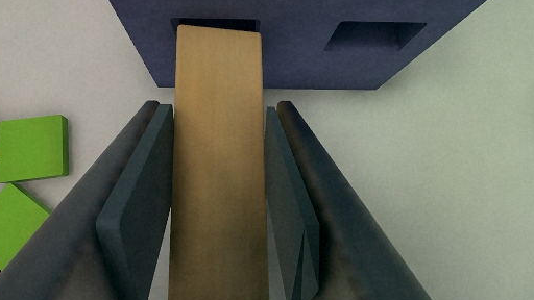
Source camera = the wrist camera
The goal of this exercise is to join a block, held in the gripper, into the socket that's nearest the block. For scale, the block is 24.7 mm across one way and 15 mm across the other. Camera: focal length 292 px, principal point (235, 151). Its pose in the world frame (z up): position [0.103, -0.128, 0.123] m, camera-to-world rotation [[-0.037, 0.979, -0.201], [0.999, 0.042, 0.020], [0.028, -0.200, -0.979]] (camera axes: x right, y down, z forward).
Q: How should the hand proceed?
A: Turn the block 9° counterclockwise, as seen from its back end. Then push it straight in.

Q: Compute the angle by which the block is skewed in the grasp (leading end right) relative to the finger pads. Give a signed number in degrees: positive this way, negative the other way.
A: 0

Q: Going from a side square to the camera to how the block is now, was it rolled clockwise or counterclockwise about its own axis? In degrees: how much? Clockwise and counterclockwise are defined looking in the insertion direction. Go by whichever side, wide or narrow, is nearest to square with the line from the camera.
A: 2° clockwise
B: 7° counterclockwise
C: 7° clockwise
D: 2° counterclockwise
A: C

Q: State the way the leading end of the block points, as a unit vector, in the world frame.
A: [-1.00, -0.05, -0.01]

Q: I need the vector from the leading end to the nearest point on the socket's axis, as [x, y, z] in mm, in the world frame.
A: [0.0, -0.4, 0.5]

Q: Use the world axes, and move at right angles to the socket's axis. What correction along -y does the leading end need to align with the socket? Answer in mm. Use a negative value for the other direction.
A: +0.4

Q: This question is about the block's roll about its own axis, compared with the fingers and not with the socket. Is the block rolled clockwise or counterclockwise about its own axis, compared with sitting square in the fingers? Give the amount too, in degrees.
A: clockwise, 9°

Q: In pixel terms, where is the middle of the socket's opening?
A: (216, 35)

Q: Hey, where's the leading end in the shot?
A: (217, 41)

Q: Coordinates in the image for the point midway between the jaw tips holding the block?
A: (219, 140)

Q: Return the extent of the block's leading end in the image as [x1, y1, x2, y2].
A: [177, 22, 262, 57]

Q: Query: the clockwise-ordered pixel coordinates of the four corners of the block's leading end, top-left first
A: (177, 22), (262, 31), (250, 57), (177, 50)

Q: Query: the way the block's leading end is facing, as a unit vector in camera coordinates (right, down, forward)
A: [-0.01, -0.98, 0.21]

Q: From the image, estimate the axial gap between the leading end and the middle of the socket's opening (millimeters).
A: 1.7 mm

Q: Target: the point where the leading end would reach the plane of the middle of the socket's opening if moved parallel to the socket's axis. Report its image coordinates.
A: (217, 36)

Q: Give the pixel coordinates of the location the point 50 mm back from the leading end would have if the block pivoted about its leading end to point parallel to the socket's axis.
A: (215, 203)
